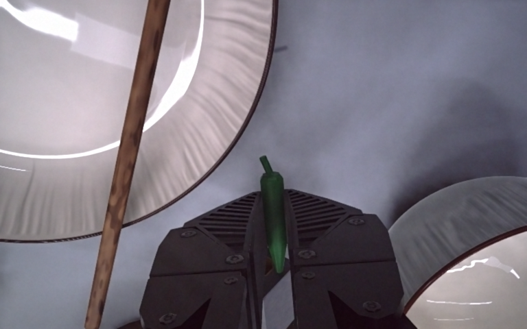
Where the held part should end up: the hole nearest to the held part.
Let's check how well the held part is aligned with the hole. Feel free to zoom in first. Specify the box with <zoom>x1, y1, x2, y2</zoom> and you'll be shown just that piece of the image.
<zoom>220, 170, 350, 300</zoom>
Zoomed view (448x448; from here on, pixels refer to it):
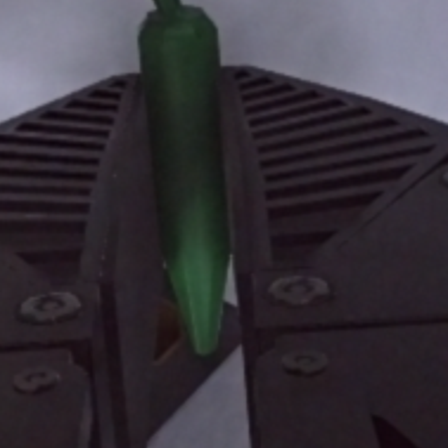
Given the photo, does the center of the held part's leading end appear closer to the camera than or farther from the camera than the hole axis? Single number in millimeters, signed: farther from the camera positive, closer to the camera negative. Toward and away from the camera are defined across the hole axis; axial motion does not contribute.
-6.0
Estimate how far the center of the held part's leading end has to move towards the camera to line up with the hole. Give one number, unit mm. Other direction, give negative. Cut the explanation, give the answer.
-6.0
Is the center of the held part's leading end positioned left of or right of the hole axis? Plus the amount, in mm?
9.3 mm right
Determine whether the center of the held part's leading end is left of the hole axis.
No
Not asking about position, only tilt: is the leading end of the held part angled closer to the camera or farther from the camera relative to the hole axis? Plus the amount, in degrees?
15° closer
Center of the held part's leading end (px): (205, 350)
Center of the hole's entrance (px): (134, 328)
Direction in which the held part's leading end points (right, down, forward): [0.09, 0.96, 0.26]
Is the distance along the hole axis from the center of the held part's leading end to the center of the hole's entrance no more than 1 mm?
Yes
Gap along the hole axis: 0.8 mm
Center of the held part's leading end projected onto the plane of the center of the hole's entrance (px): (205, 354)
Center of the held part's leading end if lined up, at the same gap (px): (134, 324)
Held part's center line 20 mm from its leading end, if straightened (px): (196, 239)
